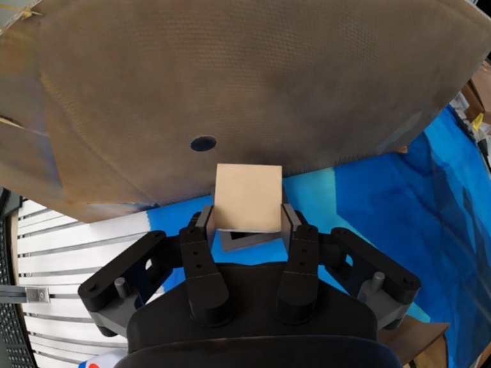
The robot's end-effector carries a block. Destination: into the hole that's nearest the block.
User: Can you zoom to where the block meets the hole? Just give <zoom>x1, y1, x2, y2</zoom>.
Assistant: <zoom>190, 150, 310, 270</zoom>
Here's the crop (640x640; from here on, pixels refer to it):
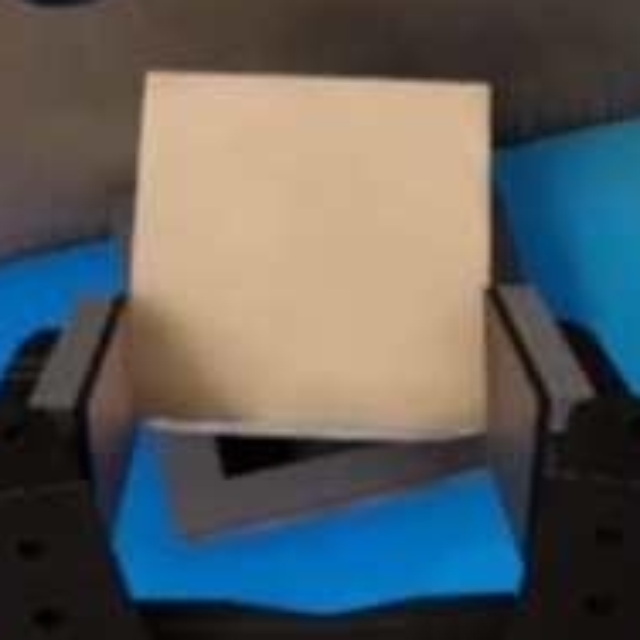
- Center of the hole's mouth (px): (308, 344)
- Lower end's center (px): (310, 298)
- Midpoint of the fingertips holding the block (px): (307, 369)
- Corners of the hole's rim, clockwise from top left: (175, 263), (389, 216), (446, 426), (222, 479)
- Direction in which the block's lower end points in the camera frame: [0.01, 0.25, 0.97]

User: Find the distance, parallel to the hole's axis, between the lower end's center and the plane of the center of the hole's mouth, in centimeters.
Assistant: Can't tell exactly from nearly end-on: roughly 4.2 to 6.8 cm. A look from the side would settle it.
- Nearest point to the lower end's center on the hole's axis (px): (312, 279)
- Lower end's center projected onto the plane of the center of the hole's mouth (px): (306, 360)

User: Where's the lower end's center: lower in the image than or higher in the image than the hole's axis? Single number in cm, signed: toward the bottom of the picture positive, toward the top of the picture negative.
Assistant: 0.4

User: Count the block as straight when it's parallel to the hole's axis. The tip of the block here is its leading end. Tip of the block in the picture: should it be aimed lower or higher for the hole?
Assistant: lower

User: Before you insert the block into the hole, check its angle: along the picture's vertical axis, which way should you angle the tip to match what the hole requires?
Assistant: Down

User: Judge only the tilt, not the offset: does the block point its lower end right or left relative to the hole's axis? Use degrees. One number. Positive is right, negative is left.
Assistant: 1

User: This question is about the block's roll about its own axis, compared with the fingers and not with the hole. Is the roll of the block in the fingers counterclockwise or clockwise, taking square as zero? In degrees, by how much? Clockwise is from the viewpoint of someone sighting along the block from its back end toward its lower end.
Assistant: Clockwise, 3°

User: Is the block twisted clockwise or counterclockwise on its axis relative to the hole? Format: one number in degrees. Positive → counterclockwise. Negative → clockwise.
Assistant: -15

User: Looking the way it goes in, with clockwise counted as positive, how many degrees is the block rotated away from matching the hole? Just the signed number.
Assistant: +15
